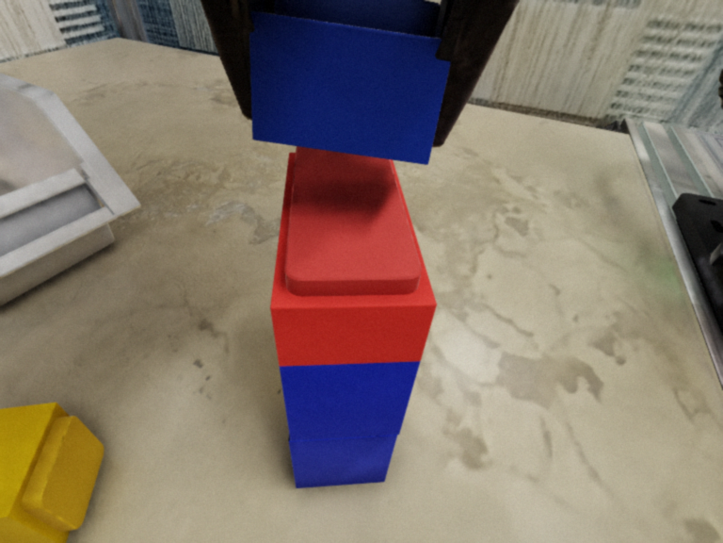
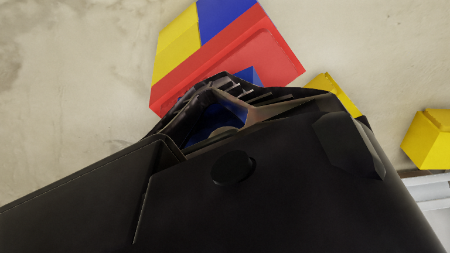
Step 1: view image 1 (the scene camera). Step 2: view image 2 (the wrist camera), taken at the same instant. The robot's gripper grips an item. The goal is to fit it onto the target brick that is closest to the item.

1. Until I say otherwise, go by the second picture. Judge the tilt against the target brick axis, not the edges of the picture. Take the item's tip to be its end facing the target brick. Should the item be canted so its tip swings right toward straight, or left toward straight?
Left

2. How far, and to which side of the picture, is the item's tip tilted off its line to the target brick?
10° to the right

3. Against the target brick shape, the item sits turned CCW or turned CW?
CW

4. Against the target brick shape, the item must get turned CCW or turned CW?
CCW

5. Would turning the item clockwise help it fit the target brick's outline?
No.
